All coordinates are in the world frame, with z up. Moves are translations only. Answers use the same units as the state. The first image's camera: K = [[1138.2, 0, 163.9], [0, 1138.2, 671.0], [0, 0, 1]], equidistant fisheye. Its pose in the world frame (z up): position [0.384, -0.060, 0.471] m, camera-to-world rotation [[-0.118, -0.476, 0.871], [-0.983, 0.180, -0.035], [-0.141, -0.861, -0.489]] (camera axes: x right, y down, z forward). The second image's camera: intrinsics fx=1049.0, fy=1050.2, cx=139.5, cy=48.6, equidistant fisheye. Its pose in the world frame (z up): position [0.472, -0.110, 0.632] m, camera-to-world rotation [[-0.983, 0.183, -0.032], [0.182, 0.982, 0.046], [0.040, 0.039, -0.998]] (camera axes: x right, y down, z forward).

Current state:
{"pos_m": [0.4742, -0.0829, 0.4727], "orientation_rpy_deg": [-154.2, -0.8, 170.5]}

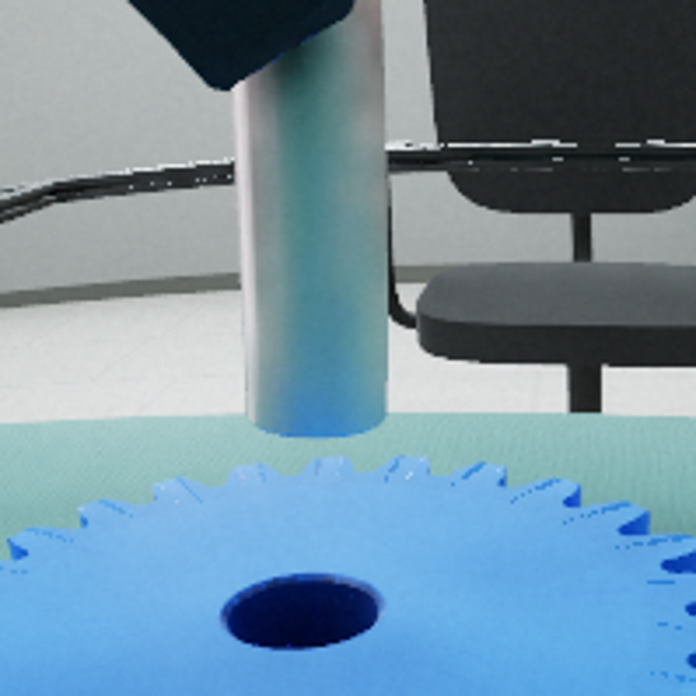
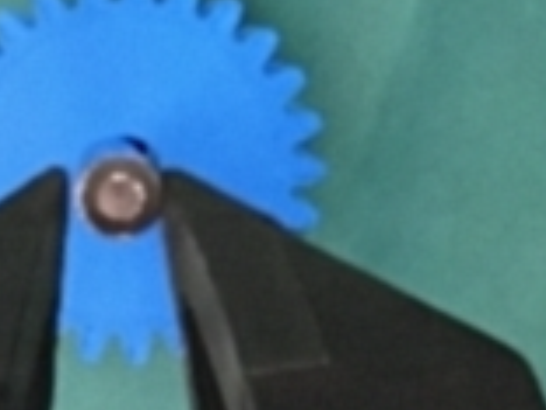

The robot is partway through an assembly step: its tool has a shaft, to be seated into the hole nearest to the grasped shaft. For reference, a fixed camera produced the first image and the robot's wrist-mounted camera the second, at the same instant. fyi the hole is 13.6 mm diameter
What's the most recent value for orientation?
[-154.2, -0.8, 170.5]

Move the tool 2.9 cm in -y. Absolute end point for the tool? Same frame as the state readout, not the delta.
[0.4742, -0.1119, 0.4727]

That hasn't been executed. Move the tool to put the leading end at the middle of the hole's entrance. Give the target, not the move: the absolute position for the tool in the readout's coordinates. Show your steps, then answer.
Now at [0.4742, -0.0829, 0.4727]
Move by [-0.0027, 0.0034, -0.0164]
x: 0.4742 - 0.0027 = 0.4715
y: -0.0829 + 0.0034 = -0.0795
z: 0.4727 - 0.0164 = 0.4563
So: [0.4715, -0.0795, 0.4563]
